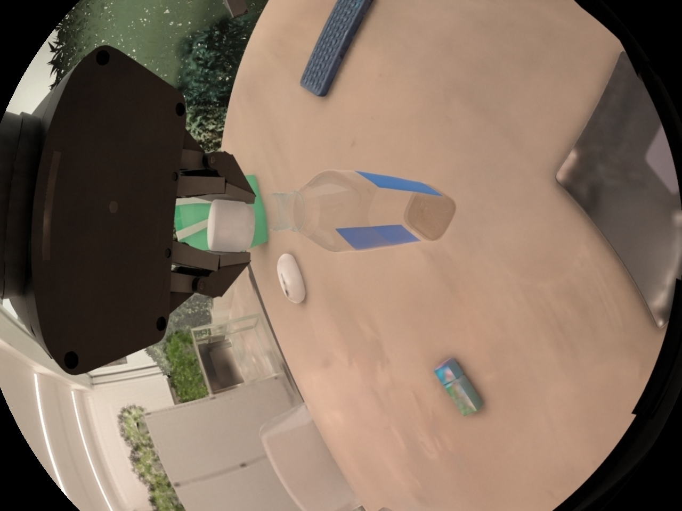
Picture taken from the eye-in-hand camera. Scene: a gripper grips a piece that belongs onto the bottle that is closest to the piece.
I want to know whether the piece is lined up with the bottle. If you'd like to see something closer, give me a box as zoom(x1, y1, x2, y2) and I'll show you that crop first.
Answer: zoom(210, 170, 310, 270)
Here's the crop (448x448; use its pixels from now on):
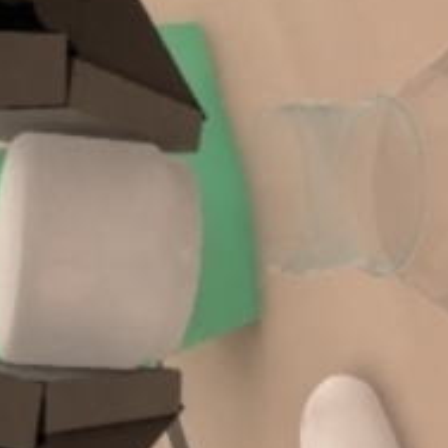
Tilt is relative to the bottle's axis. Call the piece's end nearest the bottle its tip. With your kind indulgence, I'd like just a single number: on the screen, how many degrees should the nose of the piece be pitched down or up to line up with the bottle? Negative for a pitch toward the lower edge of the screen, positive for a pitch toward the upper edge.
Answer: +8°
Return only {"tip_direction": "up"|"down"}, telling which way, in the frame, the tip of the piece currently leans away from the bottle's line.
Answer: {"tip_direction": "down"}
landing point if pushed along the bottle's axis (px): (284, 249)
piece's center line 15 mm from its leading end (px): (69, 250)
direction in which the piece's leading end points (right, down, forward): [0.78, 0.03, 0.63]
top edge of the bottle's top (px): (280, 99)
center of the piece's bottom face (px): (169, 258)
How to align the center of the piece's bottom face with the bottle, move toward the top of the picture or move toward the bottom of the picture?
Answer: up
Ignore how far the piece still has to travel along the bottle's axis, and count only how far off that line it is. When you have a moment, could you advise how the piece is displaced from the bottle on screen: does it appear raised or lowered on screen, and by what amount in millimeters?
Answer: Lowered, 9.3 mm
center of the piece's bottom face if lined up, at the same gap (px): (167, 193)
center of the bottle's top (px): (283, 188)
